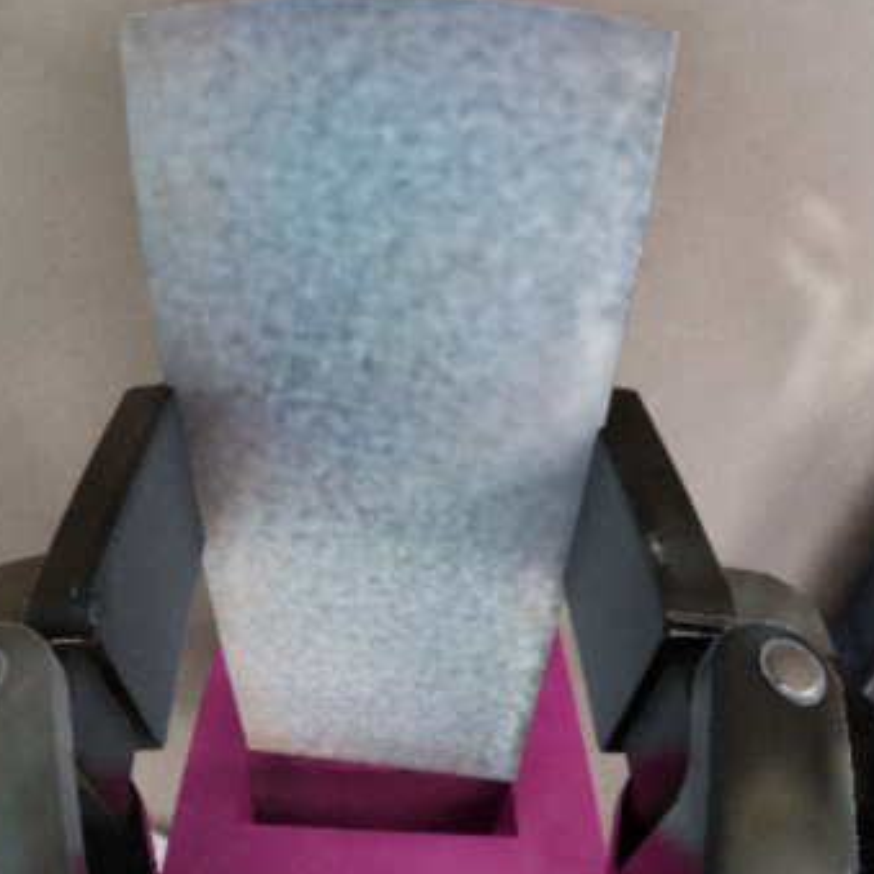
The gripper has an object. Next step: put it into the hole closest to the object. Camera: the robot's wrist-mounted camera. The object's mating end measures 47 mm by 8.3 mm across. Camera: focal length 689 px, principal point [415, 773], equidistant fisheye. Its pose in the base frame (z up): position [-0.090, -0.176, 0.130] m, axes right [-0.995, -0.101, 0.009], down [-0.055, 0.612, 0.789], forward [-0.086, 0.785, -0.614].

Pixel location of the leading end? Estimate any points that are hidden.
[382, 747]

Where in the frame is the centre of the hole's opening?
[378, 800]

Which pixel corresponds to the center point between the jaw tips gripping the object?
[378, 432]

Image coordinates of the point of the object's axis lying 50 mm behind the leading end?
[385, 501]

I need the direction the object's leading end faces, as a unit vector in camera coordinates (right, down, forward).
[-0.04, 0.56, 0.82]

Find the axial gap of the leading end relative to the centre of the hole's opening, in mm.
13.4 mm

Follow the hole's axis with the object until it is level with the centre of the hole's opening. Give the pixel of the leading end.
[377, 793]

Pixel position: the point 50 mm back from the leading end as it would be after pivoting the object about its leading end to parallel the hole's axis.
[410, 490]

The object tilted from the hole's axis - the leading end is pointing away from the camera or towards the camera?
Away

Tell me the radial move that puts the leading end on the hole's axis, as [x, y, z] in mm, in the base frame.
[-0.2, 0.0, 1.6]

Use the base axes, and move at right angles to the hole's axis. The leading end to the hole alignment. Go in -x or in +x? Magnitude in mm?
-x, 0.2 mm

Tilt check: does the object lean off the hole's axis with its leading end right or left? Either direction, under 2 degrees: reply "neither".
Right

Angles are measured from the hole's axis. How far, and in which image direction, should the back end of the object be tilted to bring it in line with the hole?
3° to the right

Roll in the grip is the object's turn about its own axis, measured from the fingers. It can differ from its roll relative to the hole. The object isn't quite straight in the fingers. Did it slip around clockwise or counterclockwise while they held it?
It slipped around clockwise, 9 degrees.

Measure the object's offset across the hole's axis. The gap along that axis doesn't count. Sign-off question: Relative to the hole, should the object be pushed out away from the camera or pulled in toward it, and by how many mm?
In toward the camera, 1.6 mm

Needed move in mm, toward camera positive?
1.6 mm

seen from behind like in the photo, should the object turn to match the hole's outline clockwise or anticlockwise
anticlockwise

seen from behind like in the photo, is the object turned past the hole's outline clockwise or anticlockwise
clockwise
